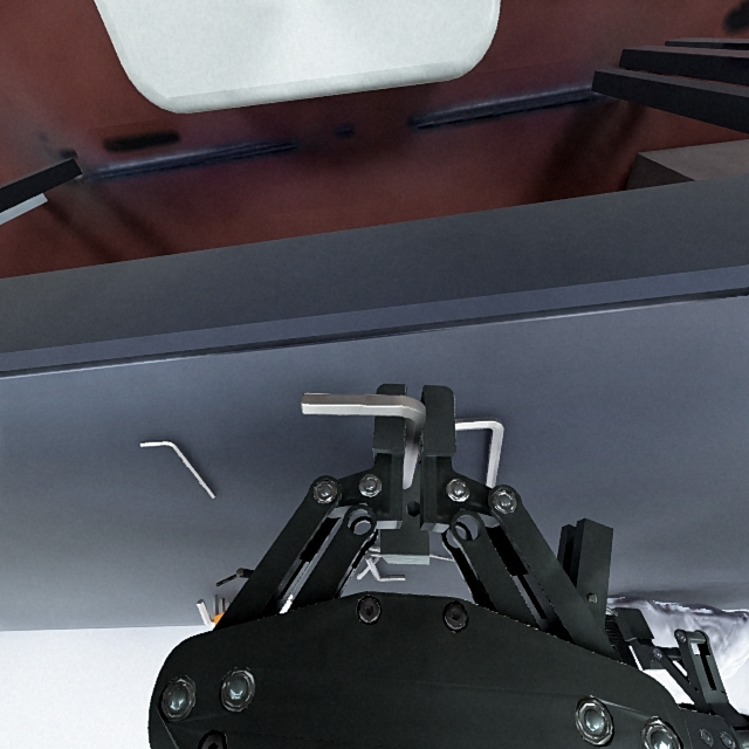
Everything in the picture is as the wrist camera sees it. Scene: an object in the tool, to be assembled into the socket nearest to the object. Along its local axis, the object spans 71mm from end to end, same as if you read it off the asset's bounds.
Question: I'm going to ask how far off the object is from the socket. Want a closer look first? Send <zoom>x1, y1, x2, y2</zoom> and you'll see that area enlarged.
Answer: <zoom>350, 420, 470, 540</zoom>
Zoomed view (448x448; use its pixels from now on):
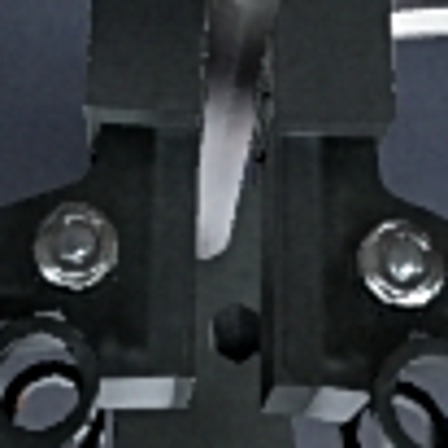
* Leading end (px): (203, 234)
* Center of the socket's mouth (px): (237, 332)
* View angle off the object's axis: 15°
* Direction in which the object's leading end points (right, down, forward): [0.03, 0.50, 0.86]
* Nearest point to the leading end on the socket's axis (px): (229, 272)
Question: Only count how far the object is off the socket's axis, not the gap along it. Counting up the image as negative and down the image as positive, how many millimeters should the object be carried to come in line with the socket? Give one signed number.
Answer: +4.0 mm
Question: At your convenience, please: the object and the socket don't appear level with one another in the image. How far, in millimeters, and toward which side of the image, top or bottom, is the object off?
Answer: Toward the top, 4.0 mm
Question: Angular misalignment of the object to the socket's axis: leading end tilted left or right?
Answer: Left
